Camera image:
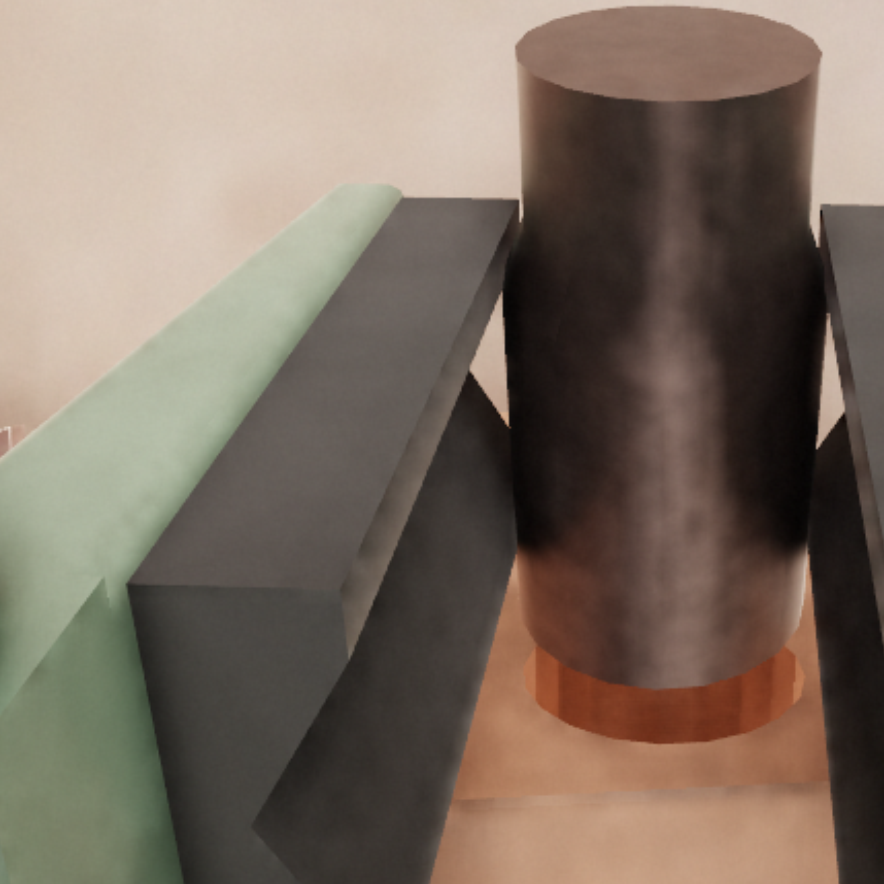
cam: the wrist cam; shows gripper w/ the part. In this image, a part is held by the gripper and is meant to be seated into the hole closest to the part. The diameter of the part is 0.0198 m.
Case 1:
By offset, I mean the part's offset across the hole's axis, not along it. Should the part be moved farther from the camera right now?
Yes
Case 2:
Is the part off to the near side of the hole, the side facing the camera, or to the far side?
near
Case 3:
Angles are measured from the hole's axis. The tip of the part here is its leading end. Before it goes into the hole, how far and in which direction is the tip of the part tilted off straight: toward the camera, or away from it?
12° away from the camera
